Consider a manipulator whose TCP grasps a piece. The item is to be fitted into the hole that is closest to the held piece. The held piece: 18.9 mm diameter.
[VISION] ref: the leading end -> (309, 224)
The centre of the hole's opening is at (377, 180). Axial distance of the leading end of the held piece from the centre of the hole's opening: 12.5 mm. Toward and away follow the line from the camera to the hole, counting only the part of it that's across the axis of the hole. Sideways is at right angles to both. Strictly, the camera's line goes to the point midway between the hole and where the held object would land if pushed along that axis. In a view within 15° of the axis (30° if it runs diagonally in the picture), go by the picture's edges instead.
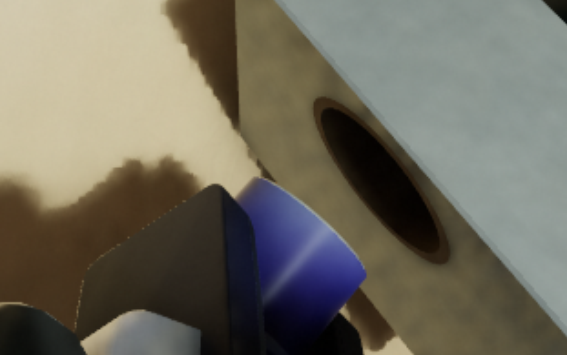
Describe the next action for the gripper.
Swing the piece's rear end 12 degrees up in the image, pivoting on its leading end. Move the piece 6.6 mm away from the camera. Then slide it straight in.
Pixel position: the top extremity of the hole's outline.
(322, 110)
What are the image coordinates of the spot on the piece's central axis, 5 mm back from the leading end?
(284, 254)
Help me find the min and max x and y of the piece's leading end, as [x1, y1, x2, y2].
[253, 173, 369, 276]
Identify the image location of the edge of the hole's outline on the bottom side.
(434, 253)
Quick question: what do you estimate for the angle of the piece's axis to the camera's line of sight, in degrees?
79
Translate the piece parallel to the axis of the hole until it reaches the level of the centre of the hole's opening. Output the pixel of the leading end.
(384, 167)
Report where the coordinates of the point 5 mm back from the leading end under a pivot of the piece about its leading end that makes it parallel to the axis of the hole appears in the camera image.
(278, 248)
